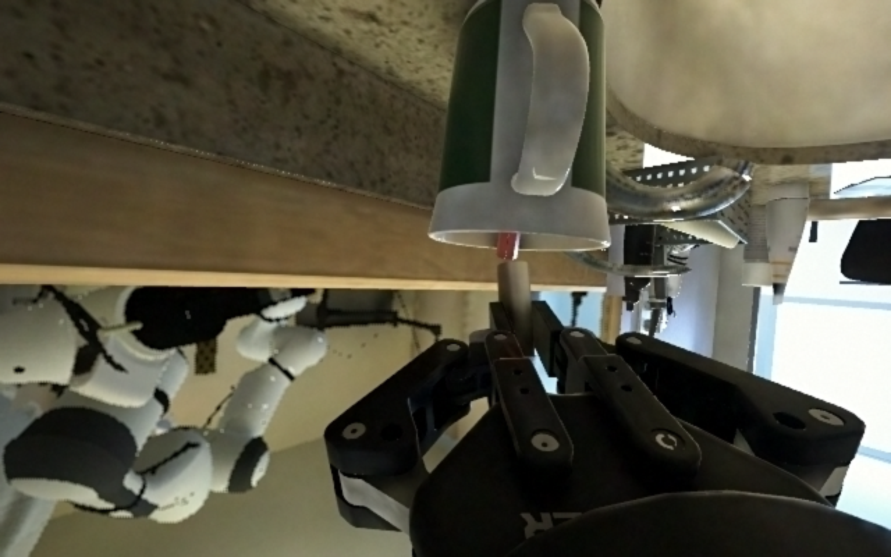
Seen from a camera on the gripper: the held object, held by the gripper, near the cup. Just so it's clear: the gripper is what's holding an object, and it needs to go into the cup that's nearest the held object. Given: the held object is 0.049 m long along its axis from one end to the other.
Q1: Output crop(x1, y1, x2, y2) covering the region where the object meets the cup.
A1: crop(440, 100, 800, 460)
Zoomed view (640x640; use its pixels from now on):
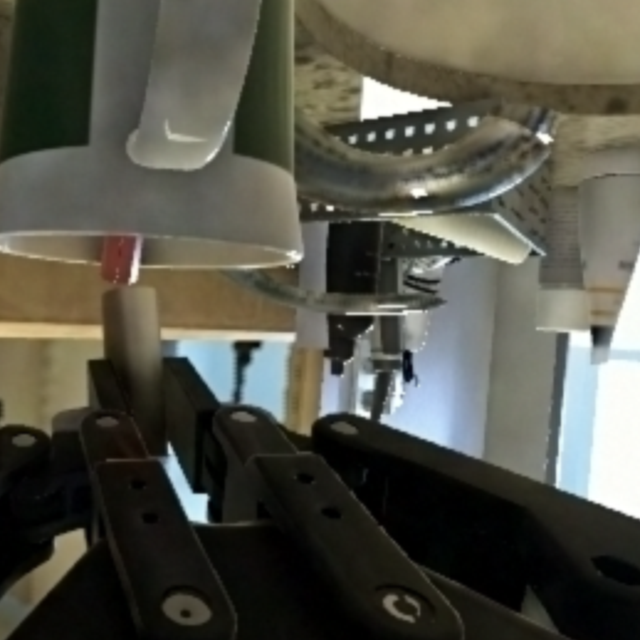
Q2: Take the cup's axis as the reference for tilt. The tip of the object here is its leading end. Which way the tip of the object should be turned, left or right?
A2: It should be turned to the right.
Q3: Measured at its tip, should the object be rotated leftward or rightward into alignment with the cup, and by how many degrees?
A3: Rightward, 7.9°
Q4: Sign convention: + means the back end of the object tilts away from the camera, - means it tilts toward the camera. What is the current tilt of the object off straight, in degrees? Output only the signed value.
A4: -10.0
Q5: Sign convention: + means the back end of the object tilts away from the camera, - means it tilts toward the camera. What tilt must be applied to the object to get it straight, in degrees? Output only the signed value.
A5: +10.0
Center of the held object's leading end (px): (128, 291)
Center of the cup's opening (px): (131, 253)
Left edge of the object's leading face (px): (100, 293)
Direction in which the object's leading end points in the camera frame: [-0.04, -0.98, 0.17]
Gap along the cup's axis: 11.4 mm
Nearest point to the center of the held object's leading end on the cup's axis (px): (129, 291)
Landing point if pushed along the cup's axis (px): (131, 253)
